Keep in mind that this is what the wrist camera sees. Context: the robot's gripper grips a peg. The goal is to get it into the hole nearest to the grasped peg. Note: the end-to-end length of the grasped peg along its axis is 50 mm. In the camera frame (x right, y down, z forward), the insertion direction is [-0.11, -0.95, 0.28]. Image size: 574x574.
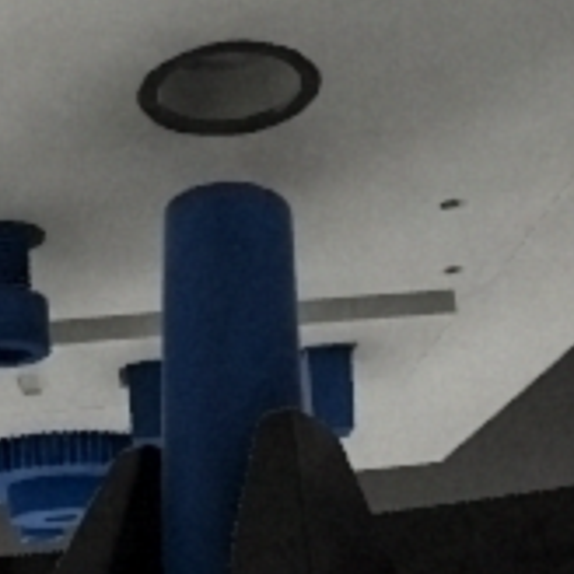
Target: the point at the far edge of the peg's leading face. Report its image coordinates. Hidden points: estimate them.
(231, 246)
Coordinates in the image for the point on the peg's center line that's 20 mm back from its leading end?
(230, 361)
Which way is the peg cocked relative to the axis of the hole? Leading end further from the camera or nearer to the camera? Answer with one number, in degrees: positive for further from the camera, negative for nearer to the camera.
8
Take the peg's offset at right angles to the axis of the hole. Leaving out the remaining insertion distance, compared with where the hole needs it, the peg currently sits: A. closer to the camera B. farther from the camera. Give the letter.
B
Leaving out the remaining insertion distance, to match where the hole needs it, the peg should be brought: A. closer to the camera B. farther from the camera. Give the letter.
A
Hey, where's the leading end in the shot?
(227, 213)
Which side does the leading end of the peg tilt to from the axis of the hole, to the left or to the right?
Right
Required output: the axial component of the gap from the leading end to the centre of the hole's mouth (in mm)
11
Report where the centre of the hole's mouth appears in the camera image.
(229, 91)
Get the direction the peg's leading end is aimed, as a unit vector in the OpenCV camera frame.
[-0.02, -0.92, 0.40]
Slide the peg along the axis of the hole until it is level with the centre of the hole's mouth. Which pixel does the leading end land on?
(218, 133)
